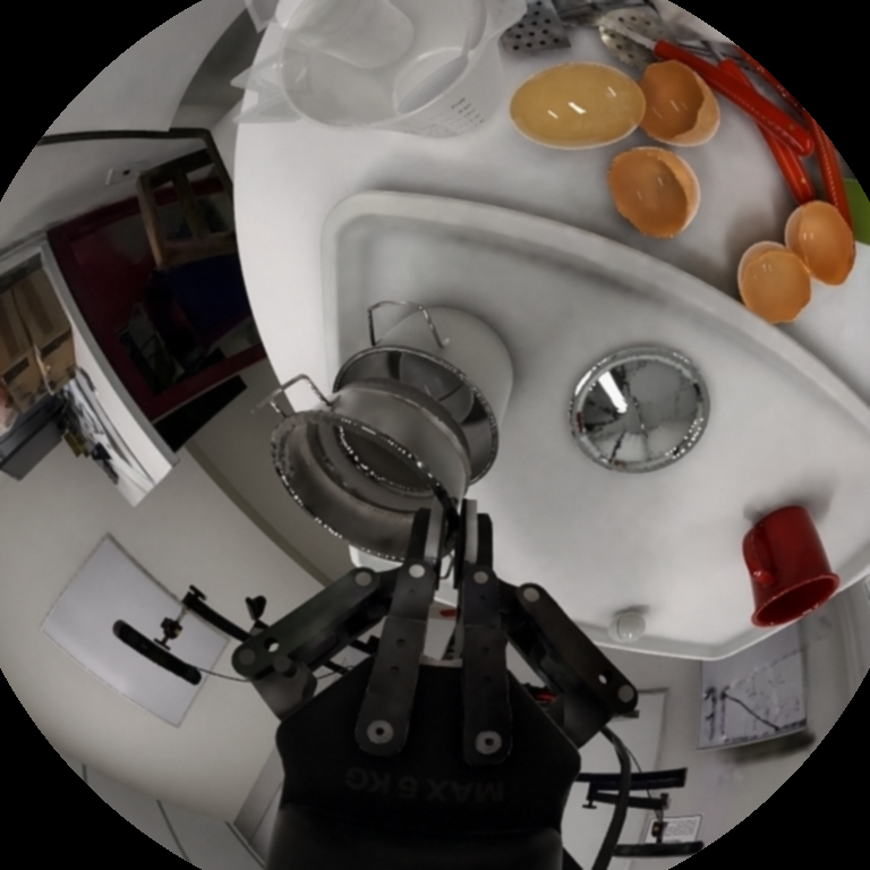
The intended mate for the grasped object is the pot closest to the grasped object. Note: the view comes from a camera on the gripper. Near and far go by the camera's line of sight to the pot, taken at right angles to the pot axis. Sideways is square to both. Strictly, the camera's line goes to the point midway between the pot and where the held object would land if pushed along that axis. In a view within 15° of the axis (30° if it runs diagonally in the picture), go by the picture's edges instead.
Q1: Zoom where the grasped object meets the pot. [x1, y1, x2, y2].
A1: [320, 290, 610, 580]
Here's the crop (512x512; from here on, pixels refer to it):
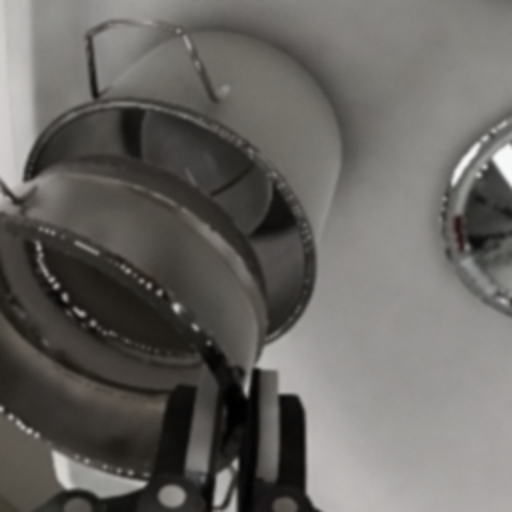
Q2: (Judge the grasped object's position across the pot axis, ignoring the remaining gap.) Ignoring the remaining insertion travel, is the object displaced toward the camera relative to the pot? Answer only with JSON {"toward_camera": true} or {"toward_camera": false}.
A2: {"toward_camera": false}
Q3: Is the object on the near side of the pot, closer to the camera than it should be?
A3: No
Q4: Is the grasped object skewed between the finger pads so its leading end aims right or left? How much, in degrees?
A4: 14° right
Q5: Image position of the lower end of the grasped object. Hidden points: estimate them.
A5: (139, 267)
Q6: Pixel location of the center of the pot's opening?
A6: (157, 246)
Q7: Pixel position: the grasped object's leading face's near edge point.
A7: (195, 180)
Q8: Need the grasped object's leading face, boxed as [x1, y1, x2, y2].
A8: [28, 152, 266, 358]
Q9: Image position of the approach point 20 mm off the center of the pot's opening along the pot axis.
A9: (129, 289)
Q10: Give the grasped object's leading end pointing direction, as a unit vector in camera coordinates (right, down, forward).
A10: [0.34, -0.61, 0.72]
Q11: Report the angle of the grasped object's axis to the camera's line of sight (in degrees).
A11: 48
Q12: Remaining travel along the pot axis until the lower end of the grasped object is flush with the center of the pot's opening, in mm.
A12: 3.5 mm
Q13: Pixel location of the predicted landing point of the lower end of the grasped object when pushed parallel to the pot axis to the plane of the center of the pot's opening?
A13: (144, 260)
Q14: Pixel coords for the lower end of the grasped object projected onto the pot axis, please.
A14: (152, 253)
